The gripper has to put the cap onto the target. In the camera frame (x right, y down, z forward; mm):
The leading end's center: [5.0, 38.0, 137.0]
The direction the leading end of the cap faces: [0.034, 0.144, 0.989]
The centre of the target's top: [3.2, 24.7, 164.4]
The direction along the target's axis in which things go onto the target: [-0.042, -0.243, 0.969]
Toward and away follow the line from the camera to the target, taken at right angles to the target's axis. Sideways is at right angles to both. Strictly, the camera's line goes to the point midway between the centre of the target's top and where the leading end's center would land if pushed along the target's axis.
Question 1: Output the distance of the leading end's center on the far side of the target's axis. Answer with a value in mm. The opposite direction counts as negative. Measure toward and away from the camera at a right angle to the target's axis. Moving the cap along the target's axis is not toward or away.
+6.2
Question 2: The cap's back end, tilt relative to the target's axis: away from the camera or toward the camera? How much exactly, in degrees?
23° toward
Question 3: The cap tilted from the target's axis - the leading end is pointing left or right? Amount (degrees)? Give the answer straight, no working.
1° right
